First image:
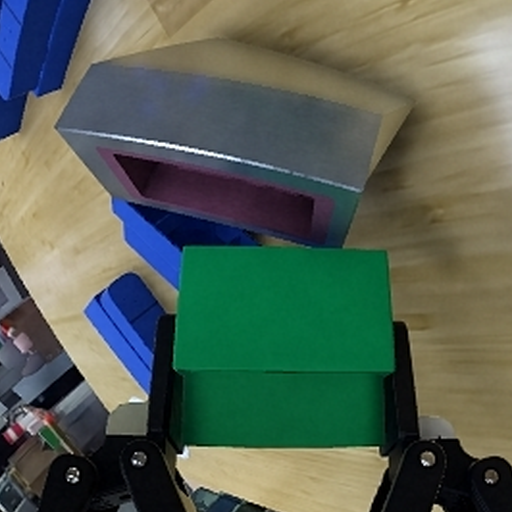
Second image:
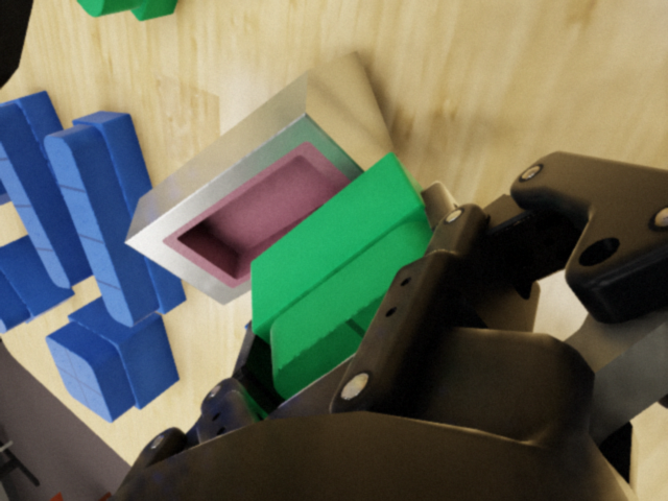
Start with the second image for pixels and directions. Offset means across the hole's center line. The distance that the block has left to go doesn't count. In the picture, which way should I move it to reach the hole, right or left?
left
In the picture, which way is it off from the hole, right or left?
right
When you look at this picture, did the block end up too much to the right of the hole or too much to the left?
right
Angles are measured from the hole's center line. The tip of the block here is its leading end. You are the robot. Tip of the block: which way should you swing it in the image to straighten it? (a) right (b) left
a
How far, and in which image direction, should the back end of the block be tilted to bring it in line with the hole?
6° to the left
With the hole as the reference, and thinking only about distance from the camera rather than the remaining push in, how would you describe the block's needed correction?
Further from the camera
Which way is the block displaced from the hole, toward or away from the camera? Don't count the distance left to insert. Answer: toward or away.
toward
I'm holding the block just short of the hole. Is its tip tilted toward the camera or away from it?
Away from the camera.
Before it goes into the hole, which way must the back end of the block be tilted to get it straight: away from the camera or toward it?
The back end must be tilted 16° away from the camera.
